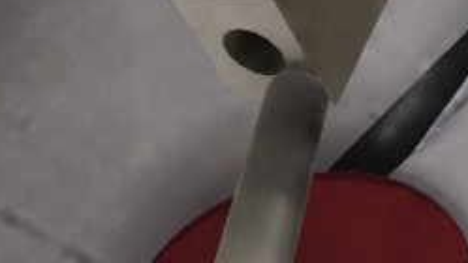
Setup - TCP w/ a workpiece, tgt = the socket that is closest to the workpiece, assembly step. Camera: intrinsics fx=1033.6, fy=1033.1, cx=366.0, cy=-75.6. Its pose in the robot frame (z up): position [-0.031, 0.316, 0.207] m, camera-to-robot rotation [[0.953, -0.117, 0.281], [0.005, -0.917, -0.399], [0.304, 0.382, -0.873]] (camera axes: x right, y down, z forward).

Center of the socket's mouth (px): (253, 52)
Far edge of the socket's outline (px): (245, 68)
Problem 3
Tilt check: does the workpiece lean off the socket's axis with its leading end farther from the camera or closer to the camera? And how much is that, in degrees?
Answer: Farther, 14.9°
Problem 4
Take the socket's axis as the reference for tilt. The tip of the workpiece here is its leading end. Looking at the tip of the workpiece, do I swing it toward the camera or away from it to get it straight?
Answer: Toward
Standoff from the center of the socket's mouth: 3 mm
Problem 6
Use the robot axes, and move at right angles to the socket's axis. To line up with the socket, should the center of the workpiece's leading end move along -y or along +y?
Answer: +y
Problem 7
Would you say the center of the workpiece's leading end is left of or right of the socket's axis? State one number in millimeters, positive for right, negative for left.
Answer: 8
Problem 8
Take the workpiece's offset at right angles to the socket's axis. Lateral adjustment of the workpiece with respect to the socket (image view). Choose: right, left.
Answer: Left
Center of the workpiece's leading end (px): (298, 92)
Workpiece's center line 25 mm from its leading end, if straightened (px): (217, 248)
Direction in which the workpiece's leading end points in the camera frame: [0.13, -0.57, 0.81]
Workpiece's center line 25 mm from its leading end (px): (260, 238)
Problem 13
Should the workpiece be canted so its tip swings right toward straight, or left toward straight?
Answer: Right
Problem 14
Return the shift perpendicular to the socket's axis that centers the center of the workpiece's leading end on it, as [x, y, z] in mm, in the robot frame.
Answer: [-6.5, 3.1, -4.0]
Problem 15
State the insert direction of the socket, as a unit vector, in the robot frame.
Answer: [0.60, 0.36, -0.71]
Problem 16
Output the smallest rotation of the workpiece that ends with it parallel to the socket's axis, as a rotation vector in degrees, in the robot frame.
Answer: [10, -14, 2]
